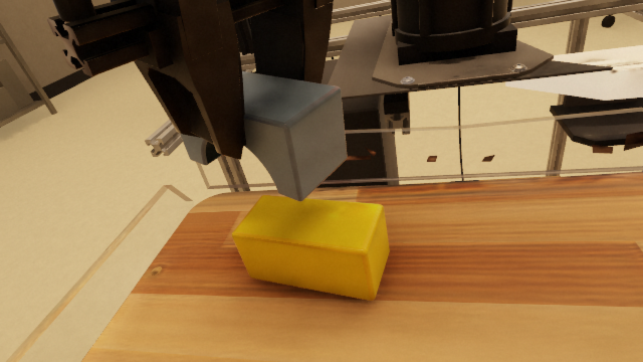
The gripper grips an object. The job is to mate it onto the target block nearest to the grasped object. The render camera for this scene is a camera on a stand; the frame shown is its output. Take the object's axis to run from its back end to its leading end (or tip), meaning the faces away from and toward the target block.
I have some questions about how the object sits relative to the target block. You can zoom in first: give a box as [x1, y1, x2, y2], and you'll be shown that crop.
[80, 20, 410, 350]
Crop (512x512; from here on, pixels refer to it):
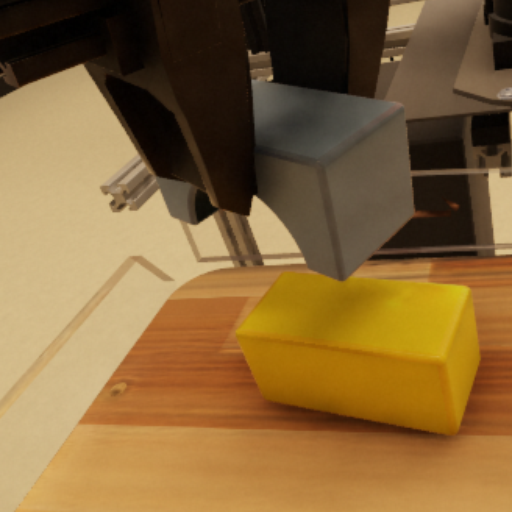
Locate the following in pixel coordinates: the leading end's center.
[287, 217]
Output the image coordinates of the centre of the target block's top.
[350, 307]
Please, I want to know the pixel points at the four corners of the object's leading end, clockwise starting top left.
[169, 218], [247, 168], [417, 216], [344, 285]
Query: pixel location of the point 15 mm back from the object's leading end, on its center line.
[274, 165]
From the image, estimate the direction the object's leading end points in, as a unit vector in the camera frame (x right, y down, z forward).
[0.12, 0.80, 0.59]
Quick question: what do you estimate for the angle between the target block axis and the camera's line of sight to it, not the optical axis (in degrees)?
52.1
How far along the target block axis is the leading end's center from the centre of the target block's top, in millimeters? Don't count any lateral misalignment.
27.0 mm
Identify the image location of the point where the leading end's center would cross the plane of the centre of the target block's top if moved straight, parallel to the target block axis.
[314, 298]
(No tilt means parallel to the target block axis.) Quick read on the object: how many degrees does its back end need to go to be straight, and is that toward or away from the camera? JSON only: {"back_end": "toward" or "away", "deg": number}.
{"back_end": "away", "deg": 4.0}
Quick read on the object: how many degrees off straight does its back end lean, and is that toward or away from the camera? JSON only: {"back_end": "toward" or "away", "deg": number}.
{"back_end": "toward", "deg": 4.0}
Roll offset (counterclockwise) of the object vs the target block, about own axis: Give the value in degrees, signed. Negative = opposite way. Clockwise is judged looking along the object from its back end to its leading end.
-14.4
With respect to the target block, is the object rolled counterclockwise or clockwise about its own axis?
clockwise
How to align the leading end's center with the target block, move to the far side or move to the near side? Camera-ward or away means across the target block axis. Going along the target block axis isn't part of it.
near side
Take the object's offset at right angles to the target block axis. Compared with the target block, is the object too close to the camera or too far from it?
Too far
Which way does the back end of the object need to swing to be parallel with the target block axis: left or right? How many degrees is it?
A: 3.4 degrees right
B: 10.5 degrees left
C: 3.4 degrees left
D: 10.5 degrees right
C
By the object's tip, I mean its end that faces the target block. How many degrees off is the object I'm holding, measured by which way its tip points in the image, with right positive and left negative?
-3.4°
